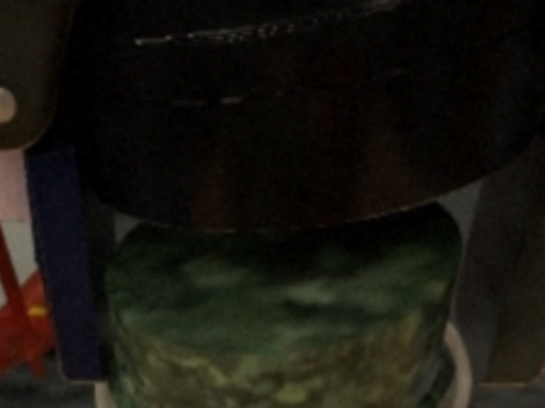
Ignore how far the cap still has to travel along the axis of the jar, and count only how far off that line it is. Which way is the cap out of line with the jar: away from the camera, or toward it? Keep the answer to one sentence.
It is out of line away from the camera.

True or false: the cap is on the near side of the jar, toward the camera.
False

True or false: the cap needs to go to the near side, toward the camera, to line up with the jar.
True

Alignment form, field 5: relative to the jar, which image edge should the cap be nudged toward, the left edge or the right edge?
Left edge

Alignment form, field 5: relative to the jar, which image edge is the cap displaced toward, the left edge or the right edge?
Right edge

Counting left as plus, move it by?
2 mm

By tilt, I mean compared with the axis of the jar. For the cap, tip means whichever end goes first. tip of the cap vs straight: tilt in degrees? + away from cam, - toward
-4.7°

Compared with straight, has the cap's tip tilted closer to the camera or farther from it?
Closer to the camera.

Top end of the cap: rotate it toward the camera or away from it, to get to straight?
Toward
